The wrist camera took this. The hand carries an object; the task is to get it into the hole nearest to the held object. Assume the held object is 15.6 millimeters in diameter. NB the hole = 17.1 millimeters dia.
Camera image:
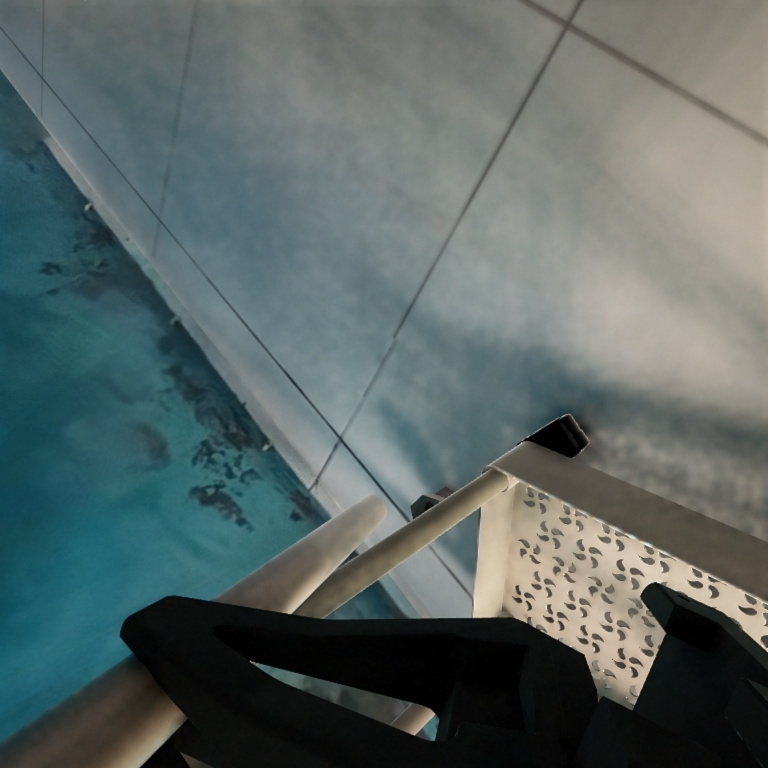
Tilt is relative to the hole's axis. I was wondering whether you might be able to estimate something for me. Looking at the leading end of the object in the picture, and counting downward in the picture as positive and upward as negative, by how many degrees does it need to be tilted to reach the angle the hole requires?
+8.0°

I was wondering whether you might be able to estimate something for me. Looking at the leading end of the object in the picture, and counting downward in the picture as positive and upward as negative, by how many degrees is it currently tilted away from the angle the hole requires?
-8.0°

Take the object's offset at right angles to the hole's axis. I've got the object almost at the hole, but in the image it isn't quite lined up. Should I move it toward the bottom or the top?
bottom

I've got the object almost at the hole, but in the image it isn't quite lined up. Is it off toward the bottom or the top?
top

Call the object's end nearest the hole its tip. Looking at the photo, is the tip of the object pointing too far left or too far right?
It's pointing too far left.

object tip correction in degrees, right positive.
5.7

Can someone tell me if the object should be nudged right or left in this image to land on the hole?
It should be nudged left.

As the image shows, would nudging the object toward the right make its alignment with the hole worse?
Yes

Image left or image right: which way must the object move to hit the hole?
Image left
